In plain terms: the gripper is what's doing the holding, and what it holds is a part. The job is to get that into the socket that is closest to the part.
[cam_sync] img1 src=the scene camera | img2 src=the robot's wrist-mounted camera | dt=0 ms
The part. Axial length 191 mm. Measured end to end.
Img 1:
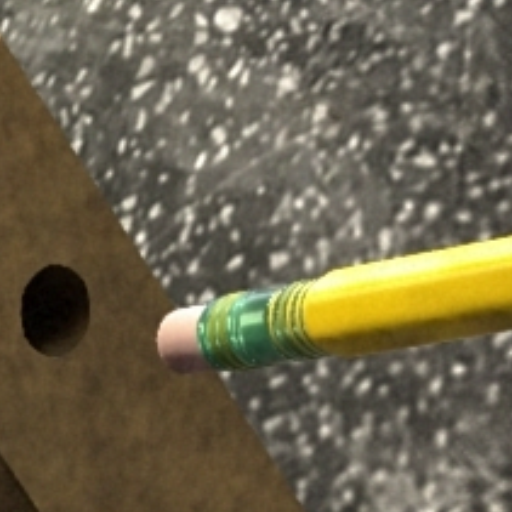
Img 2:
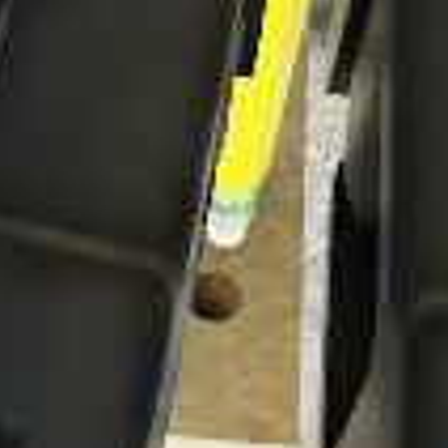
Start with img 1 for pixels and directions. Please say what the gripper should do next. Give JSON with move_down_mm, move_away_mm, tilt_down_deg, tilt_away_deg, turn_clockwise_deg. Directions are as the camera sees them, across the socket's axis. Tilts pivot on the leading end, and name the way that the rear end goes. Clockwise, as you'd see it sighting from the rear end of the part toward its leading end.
{"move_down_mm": -2.2, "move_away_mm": -2.2, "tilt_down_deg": 9, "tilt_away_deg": 7, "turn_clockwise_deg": 0}
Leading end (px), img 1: [179, 342]
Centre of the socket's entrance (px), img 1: [55, 310]
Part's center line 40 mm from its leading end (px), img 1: [447, 295]
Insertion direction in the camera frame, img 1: [-0.63, -0.08, 0.78]
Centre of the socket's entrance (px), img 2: [214, 297]
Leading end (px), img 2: [225, 229]
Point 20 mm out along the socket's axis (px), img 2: [226, 231]
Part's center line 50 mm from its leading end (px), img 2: [255, 83]
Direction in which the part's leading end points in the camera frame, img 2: [-0.09, 0.43, 0.90]
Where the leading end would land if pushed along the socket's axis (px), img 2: [215, 280]
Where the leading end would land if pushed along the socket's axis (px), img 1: [70, 334]
